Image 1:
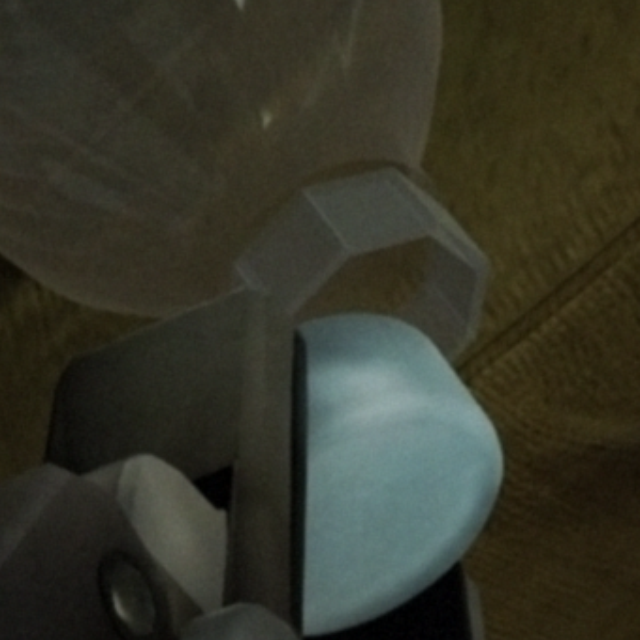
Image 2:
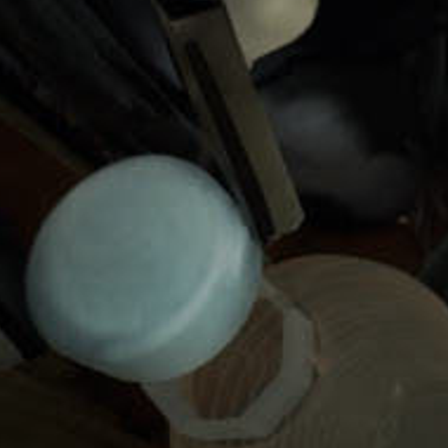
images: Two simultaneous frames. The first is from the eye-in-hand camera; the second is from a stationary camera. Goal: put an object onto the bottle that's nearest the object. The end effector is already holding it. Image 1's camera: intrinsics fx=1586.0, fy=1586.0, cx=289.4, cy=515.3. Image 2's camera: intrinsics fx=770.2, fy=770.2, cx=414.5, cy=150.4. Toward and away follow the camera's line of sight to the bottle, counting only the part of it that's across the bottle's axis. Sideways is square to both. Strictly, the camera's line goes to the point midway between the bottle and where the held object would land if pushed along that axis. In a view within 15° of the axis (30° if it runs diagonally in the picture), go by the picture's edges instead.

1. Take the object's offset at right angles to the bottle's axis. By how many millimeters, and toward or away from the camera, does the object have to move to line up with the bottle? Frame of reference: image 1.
1.6 mm toward the camera.
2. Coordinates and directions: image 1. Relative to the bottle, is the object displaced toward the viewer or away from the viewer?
Away from the viewer
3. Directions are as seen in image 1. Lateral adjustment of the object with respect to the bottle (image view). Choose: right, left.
Right
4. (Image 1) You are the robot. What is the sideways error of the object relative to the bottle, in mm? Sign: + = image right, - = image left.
-11.6 mm
